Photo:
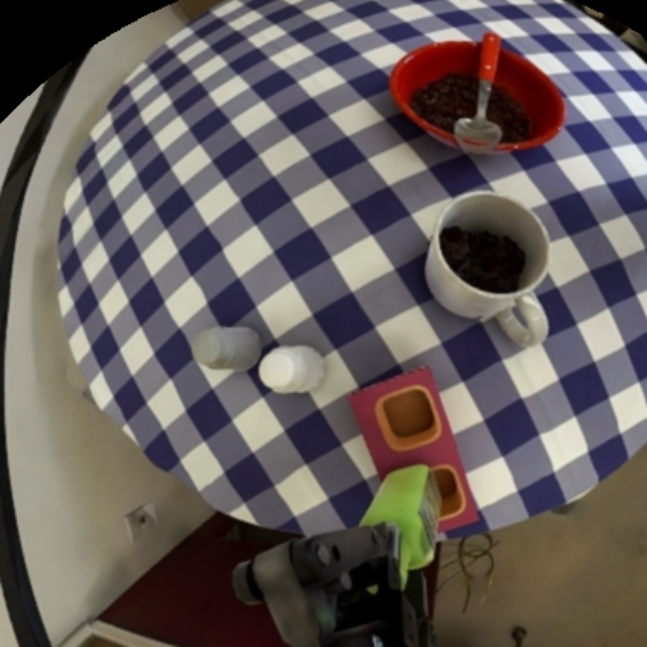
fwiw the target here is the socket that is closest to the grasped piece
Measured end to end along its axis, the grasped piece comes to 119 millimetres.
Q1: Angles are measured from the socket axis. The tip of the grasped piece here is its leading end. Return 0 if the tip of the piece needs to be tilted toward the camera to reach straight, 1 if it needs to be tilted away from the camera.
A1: 1
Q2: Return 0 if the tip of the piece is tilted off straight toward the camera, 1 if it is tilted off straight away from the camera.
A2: 0
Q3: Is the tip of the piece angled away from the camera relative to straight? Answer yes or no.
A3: no
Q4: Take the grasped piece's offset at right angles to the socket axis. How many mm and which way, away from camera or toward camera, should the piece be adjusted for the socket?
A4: 10.5 mm away from the camera.
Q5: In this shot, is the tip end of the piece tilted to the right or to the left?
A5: It's tilted to the right.
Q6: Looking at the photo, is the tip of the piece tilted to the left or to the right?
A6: To the right.
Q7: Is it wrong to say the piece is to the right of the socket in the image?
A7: Yes
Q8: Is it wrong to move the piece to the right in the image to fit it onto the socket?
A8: No
